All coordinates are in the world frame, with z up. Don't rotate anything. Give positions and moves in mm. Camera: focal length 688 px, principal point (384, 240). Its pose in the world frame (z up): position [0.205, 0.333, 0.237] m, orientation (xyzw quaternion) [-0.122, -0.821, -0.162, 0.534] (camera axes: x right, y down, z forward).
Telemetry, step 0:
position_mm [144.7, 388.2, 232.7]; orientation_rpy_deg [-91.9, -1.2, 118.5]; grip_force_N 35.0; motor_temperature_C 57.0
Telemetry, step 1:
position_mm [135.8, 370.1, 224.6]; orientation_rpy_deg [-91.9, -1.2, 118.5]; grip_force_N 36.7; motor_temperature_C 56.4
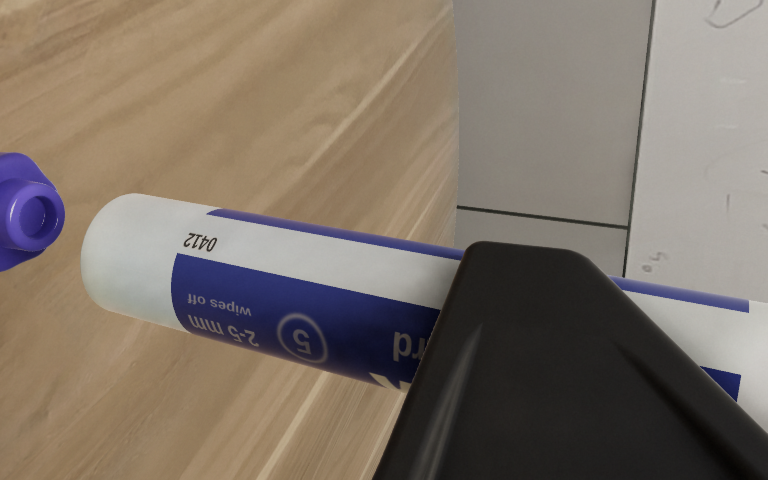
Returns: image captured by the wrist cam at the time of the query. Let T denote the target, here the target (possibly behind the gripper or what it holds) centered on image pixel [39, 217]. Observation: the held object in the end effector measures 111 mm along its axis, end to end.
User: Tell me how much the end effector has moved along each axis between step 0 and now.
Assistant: [-8.9, -18.1, -8.1]

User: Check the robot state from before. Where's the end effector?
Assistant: [135.8, 370.1, 224.6]

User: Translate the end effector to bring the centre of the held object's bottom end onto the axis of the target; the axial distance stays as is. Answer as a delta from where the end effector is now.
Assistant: [-1.4, -2.5, 0.0]
